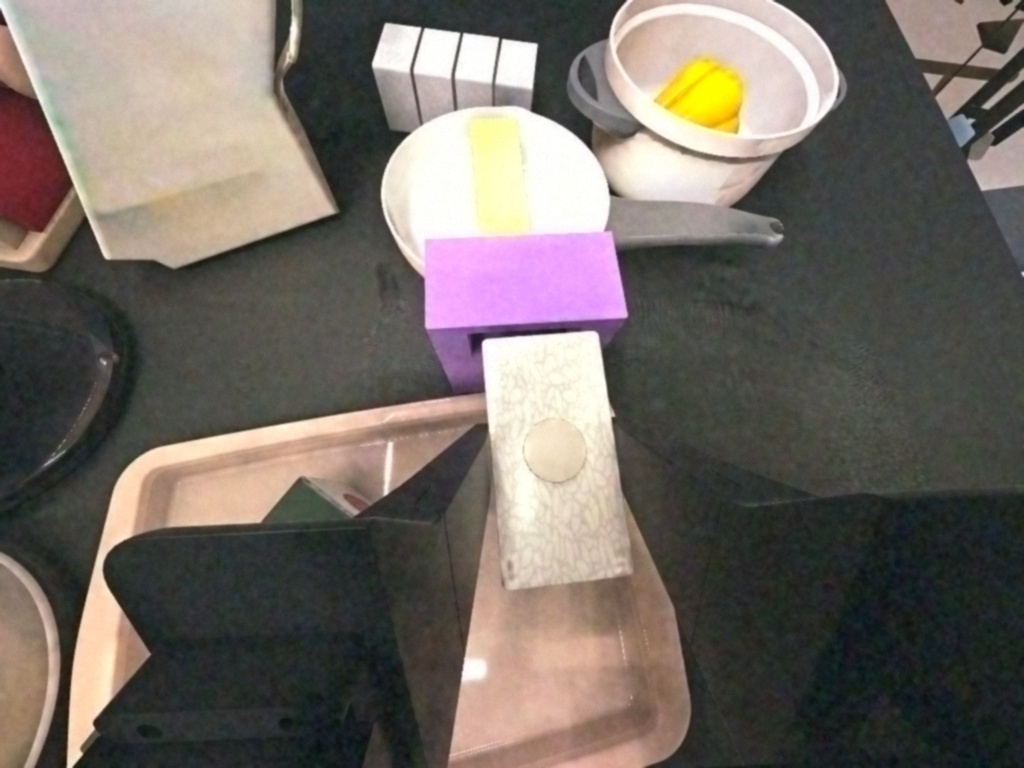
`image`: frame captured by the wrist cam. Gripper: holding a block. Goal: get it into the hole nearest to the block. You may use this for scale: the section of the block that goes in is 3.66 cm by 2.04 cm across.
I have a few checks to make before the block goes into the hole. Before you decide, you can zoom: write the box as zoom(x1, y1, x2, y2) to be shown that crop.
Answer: zoom(370, 210, 800, 640)
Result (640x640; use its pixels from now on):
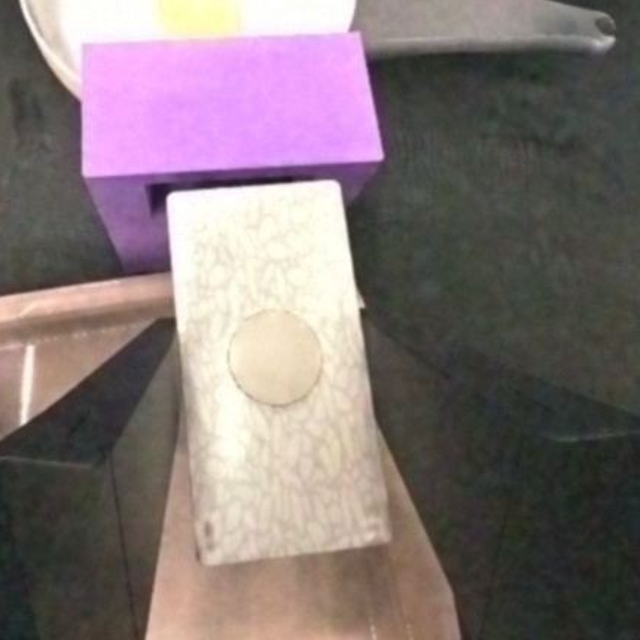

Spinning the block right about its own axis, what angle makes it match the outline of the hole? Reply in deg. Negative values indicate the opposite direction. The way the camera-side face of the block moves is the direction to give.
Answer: -1

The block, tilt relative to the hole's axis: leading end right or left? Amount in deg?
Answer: 0 degrees

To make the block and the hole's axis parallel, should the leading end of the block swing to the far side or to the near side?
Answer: Far side

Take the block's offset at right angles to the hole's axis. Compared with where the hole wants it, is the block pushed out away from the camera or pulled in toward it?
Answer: Pulled in

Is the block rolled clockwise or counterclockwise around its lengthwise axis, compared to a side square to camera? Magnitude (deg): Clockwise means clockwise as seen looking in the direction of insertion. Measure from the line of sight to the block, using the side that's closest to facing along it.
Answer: 9 degrees clockwise

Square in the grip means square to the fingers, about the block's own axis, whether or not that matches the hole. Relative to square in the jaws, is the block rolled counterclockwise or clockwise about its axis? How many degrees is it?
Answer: 4 degrees clockwise

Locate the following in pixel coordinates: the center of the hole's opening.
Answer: (227, 199)

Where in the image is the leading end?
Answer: (247, 200)

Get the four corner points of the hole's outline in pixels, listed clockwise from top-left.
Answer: (144, 184), (314, 174), (296, 211), (151, 220)

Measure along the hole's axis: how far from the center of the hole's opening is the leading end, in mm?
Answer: 3 mm

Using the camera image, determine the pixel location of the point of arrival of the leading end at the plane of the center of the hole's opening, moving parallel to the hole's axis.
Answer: (246, 187)

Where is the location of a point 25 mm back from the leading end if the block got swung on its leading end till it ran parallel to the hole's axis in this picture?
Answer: (259, 309)

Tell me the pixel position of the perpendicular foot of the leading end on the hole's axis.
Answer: (228, 211)

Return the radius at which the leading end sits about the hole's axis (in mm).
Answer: 7

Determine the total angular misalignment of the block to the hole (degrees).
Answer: 5
